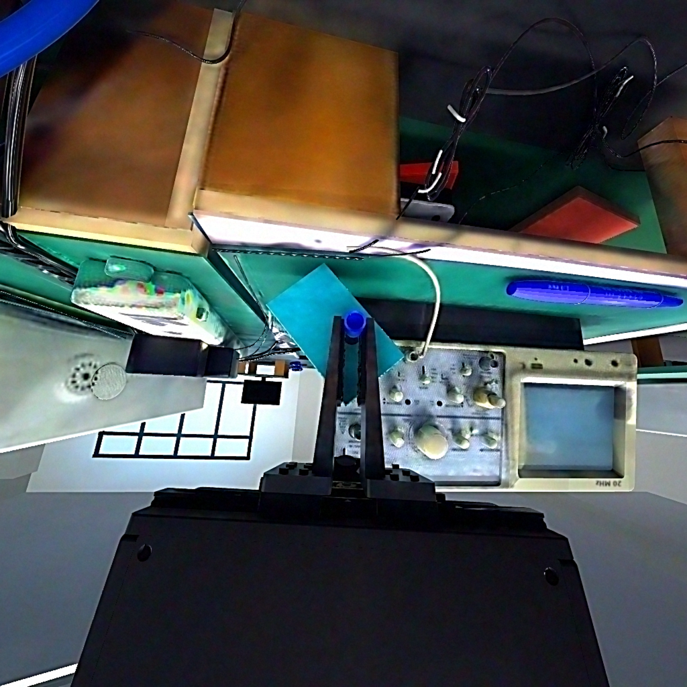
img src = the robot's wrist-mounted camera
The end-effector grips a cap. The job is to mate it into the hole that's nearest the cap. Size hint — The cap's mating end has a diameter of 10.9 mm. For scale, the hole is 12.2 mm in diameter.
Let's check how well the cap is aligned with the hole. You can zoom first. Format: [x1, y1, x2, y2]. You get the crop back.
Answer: [300, 270, 400, 370]
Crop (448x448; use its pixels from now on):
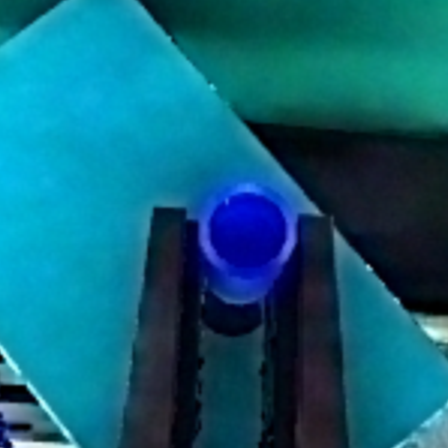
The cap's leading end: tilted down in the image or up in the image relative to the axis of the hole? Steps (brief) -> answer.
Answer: Leading end at [238, 273]
20 mm back along its center line: [245, 242]
If it were straight, that would be at [249, 231]
The difference has a component of 10.8 px down in the image
At about 8.17 px/mm, that's 10.8 / 8.17 = 1.3 mm
Its tail end leans asin(1.3 / 20) = 4° that way, so its leading end points up in the image
Answer: Up
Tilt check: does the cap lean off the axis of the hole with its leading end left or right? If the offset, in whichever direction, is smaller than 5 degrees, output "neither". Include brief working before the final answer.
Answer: Leading end at [238, 273]
20 mm back along its center line: [245, 242]
If it were straight, that would be at [249, 231]
The difference has a component of 3.8 px left
At about 8.47 px/mm, that's 3.8 / 8.47 = 0.4 mm
Its tail end leans asin(0.4 / 20) = 1° that way, so its leading end points right
Answer: neither
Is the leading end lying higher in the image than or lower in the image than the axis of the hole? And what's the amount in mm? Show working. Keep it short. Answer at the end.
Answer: Leading end at [238, 273], hole at [232, 298]
Gap along the axis ≈ 15.4 mm
Pushed straight in, it lands at [232, 298]
Its miss has a component of 0.5 px down in the image
Scale that way ≈ 6.37 px/mm
Offset = 0.5 / 6.37 = 0.1 mm
Answer: 0.1 mm lower
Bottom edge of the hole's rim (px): [232, 337]
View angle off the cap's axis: 11 degrees
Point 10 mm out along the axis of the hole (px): [236, 282]
